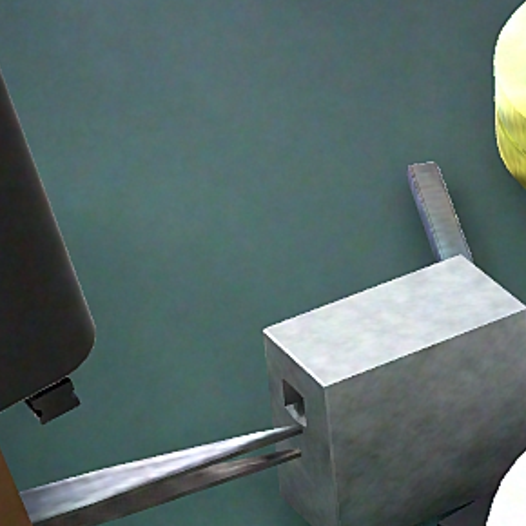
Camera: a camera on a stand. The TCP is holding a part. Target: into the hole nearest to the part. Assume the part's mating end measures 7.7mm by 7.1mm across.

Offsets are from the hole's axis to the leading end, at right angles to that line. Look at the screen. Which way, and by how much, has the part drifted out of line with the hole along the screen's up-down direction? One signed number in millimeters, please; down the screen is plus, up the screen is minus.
+7.1 mm

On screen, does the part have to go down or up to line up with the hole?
Up

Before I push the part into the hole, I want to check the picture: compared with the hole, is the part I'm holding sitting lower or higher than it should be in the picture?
lower

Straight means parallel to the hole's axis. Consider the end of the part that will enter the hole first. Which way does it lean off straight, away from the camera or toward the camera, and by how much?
Toward the camera, 2°

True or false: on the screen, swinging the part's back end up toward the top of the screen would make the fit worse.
True

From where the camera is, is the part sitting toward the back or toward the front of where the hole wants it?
front
